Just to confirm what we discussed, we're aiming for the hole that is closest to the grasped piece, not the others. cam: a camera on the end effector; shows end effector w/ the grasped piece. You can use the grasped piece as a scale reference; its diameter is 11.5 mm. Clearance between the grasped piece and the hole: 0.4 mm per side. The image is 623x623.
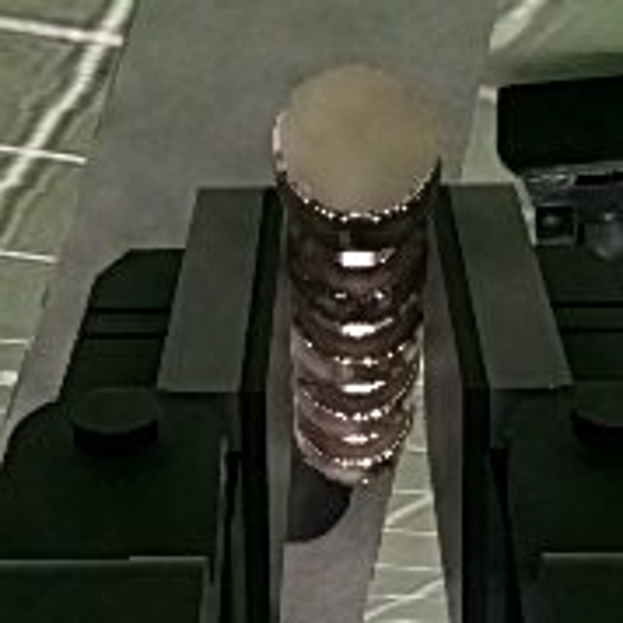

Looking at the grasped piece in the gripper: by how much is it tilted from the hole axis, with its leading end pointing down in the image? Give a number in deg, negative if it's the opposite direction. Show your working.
Leading end at (353, 448)
50 mm back along its center line: (356, 282)
If it were straight, that would be at (394, 291)
The difference has a component of 8.6 px up in the image
At about 11.97 px/mm, that's 8.6 / 11.97 = 0.7 mm
Its back end leans asin(0.7 / 50) = 1° that way, so its leading end points down in the image
Answer: 1
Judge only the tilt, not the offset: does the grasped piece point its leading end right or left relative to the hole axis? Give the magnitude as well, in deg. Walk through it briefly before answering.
Leading end at (353, 448)
50 mm back along its center line: (356, 282)
If it were straight, that would be at (394, 291)
The difference has a component of 38.0 px left
At about 12.44 px/mm, that's 38.0 / 12.44 = 3.1 mm
Its back end leans asin(3.1 / 50) = 4° that way, so its leading end points right
Answer: right, 4°
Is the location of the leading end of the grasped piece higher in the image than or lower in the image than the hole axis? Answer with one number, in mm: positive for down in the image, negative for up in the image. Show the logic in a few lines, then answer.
Leading end at (353, 448), hole at (291, 481)
Gap along the axis ≈ 1.0 mm
Pushed straight in, it lands at (352, 450)
Its miss has a component of 32.1 px up in the image
Scale that way ≈ 9.82 px/mm
Offset = 32.1 / 9.82 = 3.3 mm
Answer: -3.3
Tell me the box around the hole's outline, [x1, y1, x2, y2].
[231, 421, 352, 543]
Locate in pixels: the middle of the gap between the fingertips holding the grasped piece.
(357, 341)
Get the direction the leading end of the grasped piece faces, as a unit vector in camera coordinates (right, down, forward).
[0.01, 0.47, 0.88]
